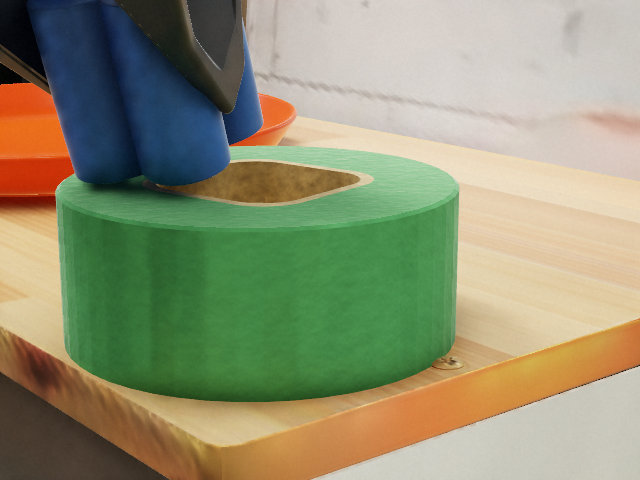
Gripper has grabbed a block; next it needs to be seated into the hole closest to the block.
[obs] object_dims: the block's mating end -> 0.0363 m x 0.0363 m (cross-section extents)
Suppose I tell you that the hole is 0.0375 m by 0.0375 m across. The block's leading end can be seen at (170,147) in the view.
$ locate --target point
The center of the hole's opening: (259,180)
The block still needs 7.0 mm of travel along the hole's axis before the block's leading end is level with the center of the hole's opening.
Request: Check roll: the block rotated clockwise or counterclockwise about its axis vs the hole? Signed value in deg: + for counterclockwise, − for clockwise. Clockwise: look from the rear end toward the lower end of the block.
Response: 16
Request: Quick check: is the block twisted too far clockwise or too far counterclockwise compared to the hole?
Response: counterclockwise
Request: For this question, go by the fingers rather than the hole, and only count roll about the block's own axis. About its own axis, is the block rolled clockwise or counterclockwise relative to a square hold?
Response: Counterclockwise
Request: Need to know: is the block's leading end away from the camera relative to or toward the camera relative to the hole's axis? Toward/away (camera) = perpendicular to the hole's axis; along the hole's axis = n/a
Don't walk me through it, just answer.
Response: Away
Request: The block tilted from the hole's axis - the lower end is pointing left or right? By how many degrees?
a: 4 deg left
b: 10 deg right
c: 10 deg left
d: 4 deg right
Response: b
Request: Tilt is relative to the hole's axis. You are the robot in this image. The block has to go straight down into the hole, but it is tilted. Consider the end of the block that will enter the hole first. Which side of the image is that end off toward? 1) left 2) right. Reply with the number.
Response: 2
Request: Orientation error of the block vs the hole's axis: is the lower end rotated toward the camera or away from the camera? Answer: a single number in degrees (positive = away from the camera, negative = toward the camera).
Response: 14
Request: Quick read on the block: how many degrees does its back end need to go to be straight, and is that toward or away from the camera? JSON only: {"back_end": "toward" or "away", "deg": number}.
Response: {"back_end": "away", "deg": 14}
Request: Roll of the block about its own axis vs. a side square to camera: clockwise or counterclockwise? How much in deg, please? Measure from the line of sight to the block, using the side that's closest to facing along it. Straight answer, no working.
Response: Clockwise, 32 deg
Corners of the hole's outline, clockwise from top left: (137,184), (250,158), (377,177), (269,207)
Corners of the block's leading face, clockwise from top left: (59,183), (137,112), (275,112), (209,187)
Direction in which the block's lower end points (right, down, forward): [0.16, 0.86, 0.48]
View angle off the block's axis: 67 deg
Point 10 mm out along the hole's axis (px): (258,135)
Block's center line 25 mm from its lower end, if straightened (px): (167,33)
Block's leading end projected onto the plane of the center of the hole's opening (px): (171,178)
